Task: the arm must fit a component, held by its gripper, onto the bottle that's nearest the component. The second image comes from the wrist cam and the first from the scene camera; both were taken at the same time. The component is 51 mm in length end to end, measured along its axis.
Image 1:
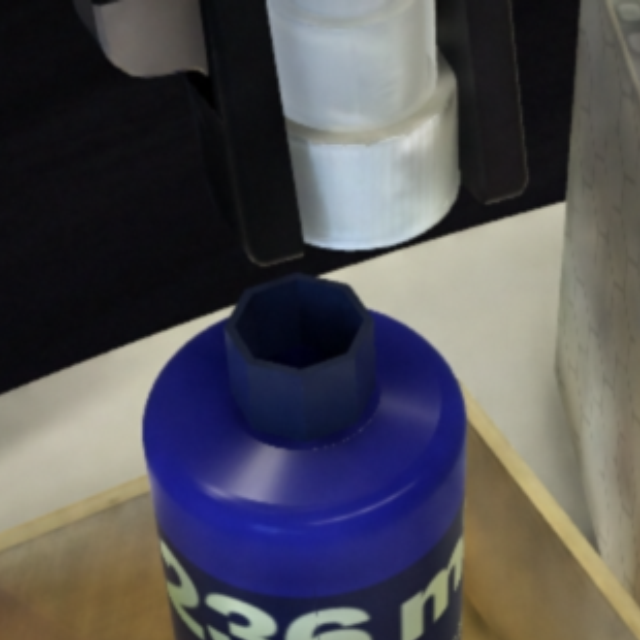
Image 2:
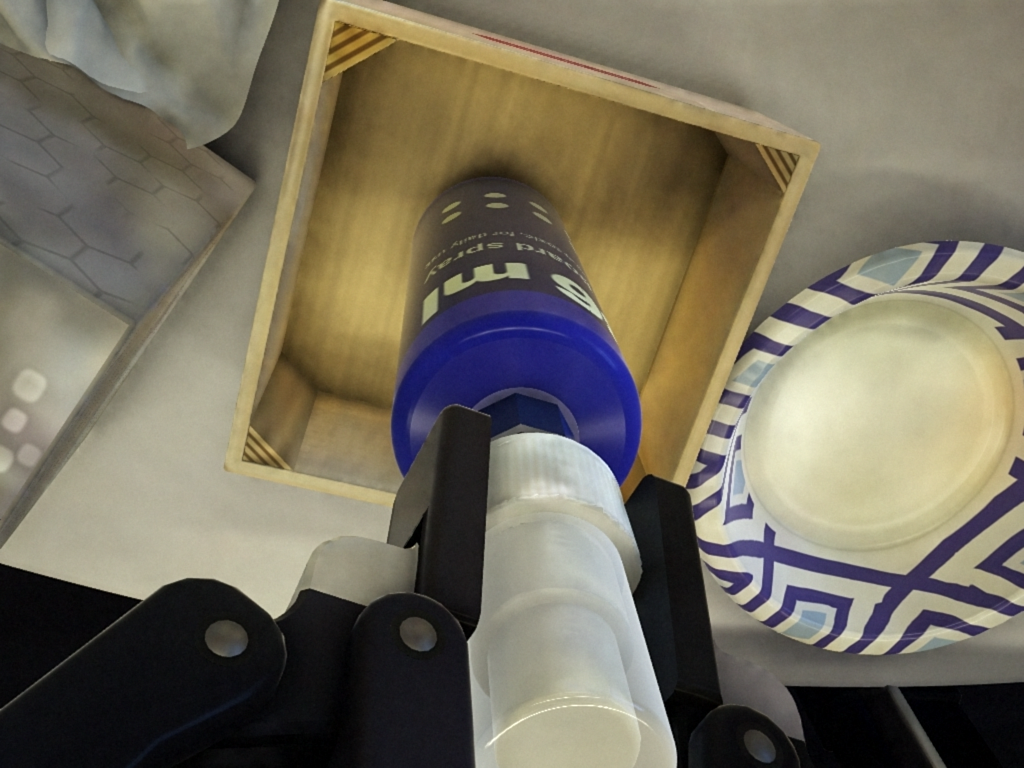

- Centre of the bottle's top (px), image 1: (299, 322)
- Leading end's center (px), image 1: (356, 181)
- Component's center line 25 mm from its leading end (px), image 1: (346, 26)
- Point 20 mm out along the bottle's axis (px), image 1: (292, 221)
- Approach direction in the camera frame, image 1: [-0.05, 0.67, 0.74]
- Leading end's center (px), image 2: (529, 516)
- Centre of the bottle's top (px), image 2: (524, 479)
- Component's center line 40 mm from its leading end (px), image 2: (560, 704)
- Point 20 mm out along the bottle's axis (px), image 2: (532, 536)
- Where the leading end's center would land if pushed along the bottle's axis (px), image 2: (515, 421)
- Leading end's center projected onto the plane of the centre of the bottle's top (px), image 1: (362, 357)
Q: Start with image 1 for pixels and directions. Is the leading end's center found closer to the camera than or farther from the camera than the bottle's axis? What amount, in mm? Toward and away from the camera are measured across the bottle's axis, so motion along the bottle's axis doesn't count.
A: Closer, 7.8 mm
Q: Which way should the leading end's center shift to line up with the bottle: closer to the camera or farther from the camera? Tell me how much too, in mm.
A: Farther, 7.8 mm
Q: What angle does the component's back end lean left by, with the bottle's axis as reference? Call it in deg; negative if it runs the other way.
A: +1
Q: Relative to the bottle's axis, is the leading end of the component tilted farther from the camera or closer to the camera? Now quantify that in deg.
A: 0 deg
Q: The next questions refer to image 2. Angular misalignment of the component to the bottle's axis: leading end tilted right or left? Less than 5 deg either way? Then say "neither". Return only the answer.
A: neither
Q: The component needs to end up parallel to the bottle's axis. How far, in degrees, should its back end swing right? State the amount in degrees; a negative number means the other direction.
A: -1
